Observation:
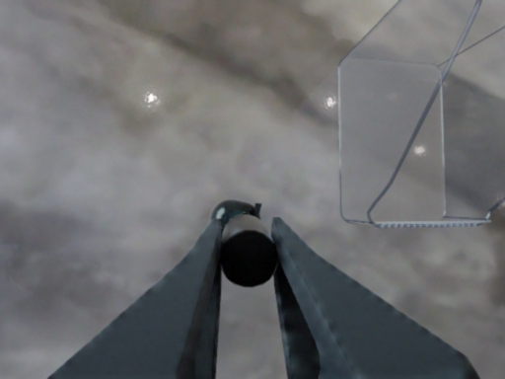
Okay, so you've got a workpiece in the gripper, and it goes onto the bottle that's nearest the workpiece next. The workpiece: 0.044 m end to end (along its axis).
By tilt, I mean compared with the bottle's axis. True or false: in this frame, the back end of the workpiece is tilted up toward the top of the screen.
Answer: False

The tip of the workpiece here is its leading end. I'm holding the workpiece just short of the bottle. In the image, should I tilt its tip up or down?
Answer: Down

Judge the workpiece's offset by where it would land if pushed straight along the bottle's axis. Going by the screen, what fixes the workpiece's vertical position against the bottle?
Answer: Bring it higher

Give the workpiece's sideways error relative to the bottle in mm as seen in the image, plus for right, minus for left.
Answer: -1.4 mm

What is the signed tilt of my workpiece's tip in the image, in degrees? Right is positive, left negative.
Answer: 6°

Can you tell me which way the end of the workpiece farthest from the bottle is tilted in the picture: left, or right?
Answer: Left
